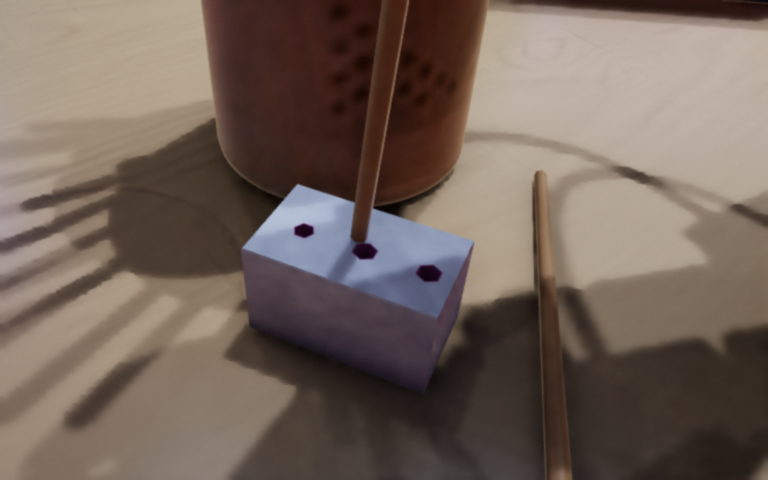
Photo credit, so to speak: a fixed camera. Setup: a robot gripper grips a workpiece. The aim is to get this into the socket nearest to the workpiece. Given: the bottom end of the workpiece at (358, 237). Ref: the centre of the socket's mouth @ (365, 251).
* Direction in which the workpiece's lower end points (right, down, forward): [-0.14, 0.76, 0.64]
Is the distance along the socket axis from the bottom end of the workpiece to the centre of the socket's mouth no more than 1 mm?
Yes
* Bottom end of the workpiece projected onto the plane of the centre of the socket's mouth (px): (358, 239)
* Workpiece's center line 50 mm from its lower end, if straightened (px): (368, 69)
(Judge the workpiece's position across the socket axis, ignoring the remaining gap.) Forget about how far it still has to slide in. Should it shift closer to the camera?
Yes
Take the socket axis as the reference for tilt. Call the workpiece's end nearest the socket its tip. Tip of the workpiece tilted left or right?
Left
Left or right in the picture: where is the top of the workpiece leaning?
Right
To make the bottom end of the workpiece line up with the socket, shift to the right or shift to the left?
Right
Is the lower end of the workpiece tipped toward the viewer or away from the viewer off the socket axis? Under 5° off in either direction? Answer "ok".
ok
